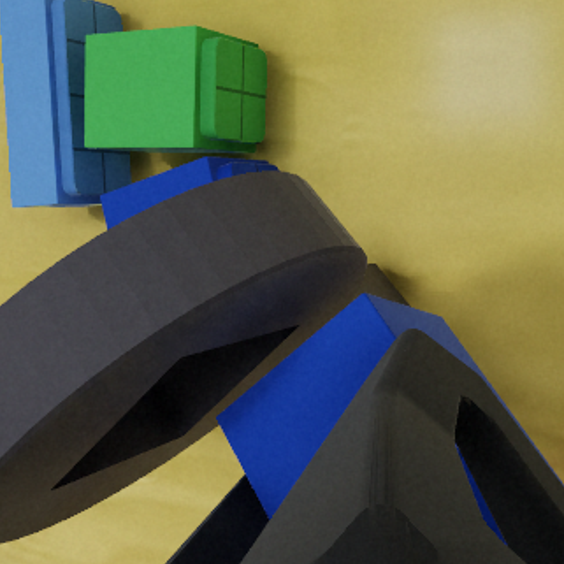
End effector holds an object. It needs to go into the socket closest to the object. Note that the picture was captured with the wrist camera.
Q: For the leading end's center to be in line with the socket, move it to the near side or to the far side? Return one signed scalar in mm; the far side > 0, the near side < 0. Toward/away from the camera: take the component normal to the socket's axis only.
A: 5.0
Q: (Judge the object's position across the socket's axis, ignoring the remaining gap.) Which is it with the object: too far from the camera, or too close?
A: Too close to the camera, 5.0 mm.
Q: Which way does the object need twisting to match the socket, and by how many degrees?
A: Counterclockwise, 7°
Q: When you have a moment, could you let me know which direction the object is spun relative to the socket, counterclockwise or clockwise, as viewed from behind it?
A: Clockwise
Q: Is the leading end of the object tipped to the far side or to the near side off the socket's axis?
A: far side
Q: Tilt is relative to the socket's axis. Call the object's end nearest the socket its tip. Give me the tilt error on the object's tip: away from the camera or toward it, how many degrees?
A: Away from the camera, 10°
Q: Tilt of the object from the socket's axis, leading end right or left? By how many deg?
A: right, 6°
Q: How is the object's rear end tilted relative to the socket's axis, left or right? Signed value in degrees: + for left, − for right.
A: 6
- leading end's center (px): (334, 363)
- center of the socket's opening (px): (181, 403)
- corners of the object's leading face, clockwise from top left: (214, 417), (363, 291), (441, 316), (312, 419)
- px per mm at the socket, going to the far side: 1.3
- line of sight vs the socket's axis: 78°
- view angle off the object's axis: 71°
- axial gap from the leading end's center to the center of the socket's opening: 11.1 mm
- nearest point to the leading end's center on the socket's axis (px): (218, 456)
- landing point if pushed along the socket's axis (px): (295, 312)
